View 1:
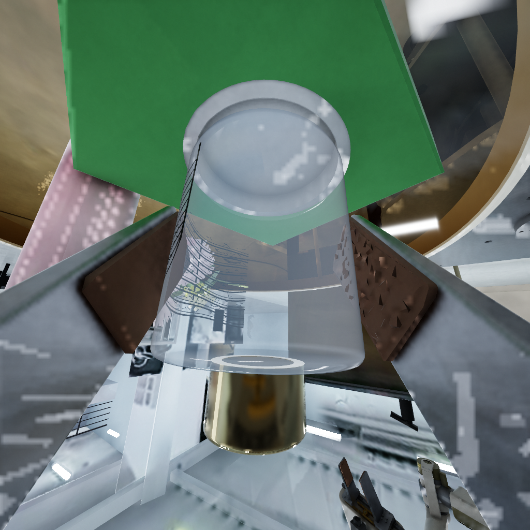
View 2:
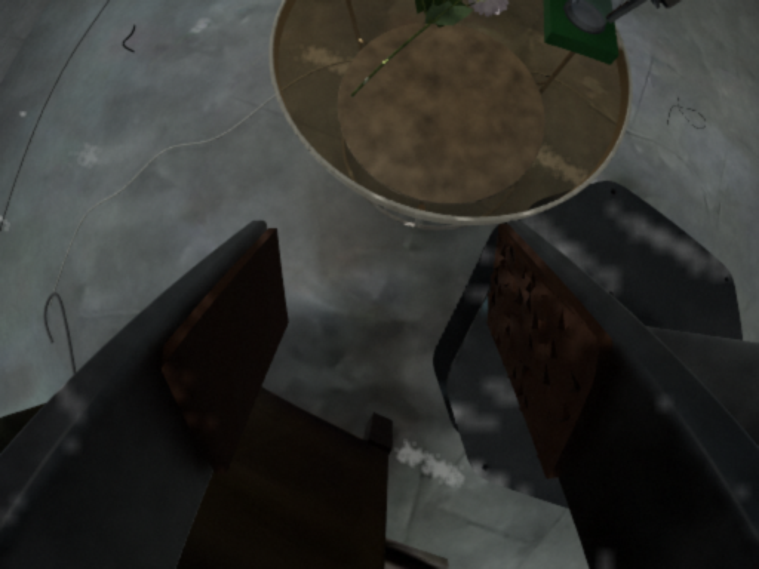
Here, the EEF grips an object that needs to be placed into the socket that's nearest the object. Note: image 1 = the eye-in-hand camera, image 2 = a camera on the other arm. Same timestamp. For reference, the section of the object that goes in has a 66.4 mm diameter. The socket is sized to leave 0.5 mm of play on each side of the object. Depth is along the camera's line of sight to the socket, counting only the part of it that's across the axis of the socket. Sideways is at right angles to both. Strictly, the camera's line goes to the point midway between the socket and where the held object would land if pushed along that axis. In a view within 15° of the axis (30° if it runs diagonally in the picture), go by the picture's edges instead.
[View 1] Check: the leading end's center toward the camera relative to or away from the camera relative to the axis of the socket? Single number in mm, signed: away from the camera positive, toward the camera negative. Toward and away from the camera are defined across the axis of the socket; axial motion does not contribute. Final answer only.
-3.8
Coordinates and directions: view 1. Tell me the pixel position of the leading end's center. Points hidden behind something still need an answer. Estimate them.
[265, 181]
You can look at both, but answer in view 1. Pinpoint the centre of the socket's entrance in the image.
[266, 173]
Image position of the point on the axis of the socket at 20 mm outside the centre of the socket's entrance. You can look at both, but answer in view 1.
[265, 208]
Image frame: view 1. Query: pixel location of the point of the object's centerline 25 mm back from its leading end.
[263, 228]
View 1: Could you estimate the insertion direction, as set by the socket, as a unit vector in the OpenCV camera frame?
[0.03, -0.95, 0.31]
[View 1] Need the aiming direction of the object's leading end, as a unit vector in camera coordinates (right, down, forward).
[0.04, -0.94, 0.33]
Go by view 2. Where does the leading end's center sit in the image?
[588, 12]
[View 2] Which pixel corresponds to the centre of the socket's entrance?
[585, 16]
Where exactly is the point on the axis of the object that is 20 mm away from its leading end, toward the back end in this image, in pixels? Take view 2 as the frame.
[593, 5]
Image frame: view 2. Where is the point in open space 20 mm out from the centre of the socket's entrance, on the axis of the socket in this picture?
[589, 9]
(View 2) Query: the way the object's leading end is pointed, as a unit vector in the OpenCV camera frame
[0.03, 0.03, 1.00]
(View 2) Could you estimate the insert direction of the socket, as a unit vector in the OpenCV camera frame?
[0.03, 0.01, 1.00]
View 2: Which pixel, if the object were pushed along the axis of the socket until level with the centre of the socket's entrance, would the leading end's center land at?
[586, 15]
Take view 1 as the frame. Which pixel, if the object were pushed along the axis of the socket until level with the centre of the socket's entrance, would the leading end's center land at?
[266, 167]
